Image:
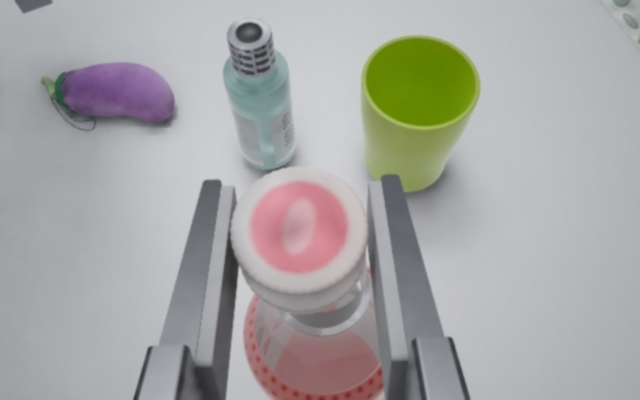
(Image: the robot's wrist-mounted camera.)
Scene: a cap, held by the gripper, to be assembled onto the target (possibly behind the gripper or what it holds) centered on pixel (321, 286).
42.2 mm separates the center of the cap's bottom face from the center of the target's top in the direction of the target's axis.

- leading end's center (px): (302, 251)
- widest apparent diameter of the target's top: 99 px
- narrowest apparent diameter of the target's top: 94 px
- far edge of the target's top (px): (318, 240)
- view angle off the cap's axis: 18°
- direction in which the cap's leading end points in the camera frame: [0.01, 0.39, 0.92]
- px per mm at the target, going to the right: 3.2
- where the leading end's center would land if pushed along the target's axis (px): (308, 303)
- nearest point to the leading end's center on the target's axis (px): (319, 231)
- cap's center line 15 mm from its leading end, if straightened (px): (299, 226)
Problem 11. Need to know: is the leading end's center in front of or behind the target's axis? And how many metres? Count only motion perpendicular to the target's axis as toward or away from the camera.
in front, 0.005 m
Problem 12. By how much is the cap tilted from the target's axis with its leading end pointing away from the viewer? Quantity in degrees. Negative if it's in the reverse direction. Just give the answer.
4
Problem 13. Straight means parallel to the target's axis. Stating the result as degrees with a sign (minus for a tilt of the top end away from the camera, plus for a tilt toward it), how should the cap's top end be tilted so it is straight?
-4°
